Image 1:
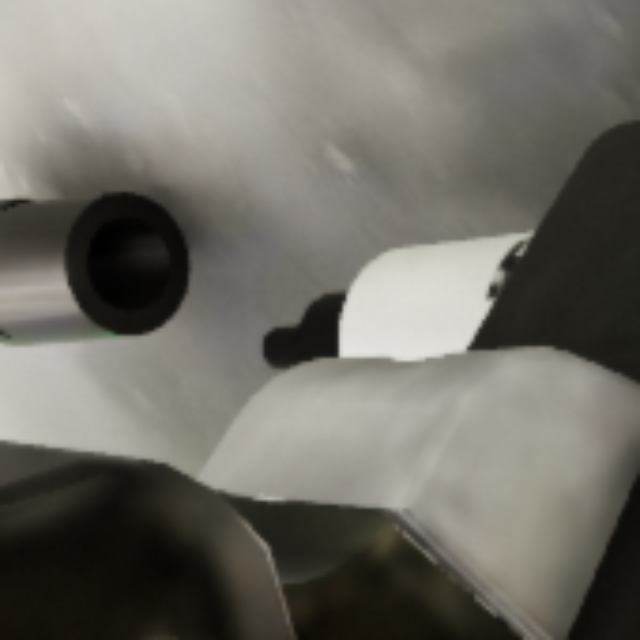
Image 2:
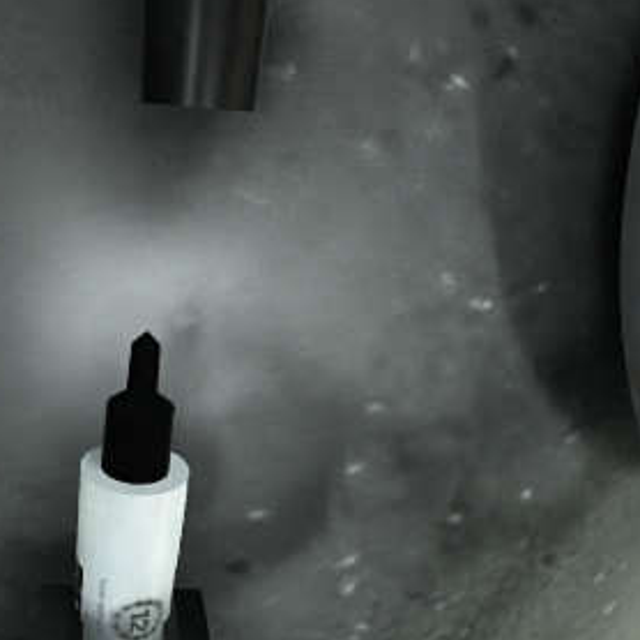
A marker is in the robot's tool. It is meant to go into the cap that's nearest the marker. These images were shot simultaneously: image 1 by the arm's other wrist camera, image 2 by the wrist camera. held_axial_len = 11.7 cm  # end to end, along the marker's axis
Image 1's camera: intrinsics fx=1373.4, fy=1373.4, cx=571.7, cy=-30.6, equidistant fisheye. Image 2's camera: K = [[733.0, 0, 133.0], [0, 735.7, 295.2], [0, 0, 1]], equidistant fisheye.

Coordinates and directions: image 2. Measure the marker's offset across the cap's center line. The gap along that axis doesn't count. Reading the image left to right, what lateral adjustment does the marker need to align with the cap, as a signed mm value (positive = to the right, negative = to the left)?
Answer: +4 mm
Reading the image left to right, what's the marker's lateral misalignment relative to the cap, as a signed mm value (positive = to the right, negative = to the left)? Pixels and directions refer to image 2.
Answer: -4 mm
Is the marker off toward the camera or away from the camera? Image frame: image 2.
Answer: toward the camera
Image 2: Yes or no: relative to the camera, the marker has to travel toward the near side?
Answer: No
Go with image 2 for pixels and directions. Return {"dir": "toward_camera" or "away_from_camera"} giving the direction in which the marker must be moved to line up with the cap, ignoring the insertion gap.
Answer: {"dir": "away_from_camera"}
